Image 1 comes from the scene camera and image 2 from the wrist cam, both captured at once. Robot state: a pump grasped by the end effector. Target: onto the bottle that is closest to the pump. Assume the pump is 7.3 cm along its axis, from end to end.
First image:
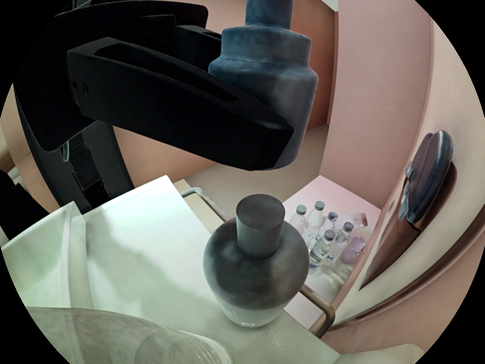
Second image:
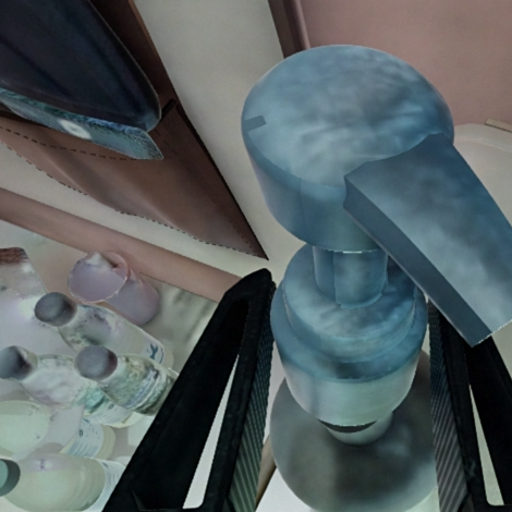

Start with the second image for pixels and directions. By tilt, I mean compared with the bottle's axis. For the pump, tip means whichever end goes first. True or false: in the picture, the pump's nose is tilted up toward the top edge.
False
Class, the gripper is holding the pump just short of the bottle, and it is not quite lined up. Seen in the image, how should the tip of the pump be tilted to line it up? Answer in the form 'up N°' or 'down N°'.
up 8°
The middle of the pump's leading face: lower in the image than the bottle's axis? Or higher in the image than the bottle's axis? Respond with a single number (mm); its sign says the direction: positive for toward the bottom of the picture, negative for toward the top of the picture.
1
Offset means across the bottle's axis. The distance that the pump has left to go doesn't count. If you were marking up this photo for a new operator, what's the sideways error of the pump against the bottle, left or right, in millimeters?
Right, 5 mm
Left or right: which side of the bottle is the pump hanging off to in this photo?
right
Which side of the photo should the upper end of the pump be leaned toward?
The left.
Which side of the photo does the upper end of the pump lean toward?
The right.
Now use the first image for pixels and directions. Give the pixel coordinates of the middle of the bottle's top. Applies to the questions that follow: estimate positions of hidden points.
[260, 209]
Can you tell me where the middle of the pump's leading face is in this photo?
[255, 142]
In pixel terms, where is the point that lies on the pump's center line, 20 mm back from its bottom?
[262, 84]
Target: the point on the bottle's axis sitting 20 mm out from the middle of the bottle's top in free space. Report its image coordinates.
[263, 174]
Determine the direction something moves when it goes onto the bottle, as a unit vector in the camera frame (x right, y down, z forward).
[0.02, 0.80, 0.59]
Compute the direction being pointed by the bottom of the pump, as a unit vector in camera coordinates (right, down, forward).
[-0.05, 0.70, 0.72]
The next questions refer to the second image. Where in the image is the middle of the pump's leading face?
[351, 364]
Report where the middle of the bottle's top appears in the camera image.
[350, 393]
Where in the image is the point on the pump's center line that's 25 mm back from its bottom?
[350, 310]
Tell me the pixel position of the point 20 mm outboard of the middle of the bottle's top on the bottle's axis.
[340, 375]
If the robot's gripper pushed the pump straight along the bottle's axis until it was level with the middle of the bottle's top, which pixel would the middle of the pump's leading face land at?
[365, 398]
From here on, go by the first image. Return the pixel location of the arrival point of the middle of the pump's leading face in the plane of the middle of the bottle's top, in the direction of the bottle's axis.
[253, 215]
